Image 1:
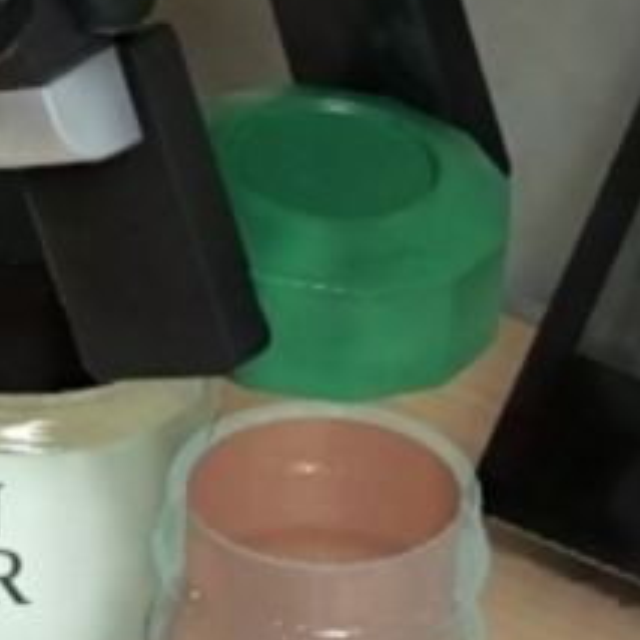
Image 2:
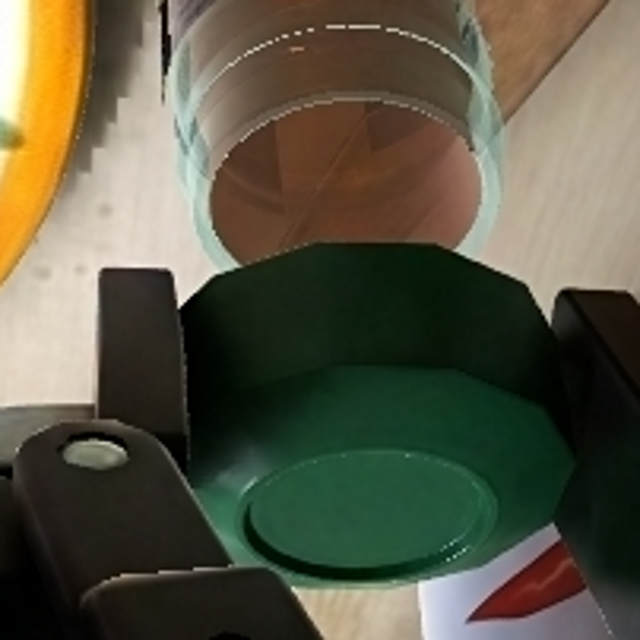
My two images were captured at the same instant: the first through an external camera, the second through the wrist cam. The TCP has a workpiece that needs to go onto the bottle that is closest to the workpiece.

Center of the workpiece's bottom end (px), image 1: [312, 293]
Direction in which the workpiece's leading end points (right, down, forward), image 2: [0.02, -0.74, 0.67]
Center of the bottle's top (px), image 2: [345, 207]
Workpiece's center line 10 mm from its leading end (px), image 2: [357, 452]
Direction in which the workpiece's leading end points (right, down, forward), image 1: [-0.11, 0.82, 0.56]
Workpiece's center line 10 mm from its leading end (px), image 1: [324, 216]
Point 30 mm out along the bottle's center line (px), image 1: [334, 251]
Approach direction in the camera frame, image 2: [0.03, -0.67, 0.74]
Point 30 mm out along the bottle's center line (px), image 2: [372, 413]
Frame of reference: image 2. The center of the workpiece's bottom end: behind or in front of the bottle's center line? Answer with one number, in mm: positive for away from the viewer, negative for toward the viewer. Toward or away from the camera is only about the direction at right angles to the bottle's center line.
-2
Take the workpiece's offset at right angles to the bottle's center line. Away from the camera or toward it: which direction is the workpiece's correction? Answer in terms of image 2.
Away from the camera.
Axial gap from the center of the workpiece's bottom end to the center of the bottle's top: 25 mm
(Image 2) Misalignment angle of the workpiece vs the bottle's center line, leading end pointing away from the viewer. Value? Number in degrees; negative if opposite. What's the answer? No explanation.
-5
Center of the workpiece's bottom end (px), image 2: [348, 368]
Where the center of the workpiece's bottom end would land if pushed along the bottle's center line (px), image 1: [304, 488]
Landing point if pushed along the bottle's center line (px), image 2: [328, 199]
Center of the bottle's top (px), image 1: [324, 483]
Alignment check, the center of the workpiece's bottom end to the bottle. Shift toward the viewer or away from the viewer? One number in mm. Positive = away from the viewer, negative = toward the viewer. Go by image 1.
1
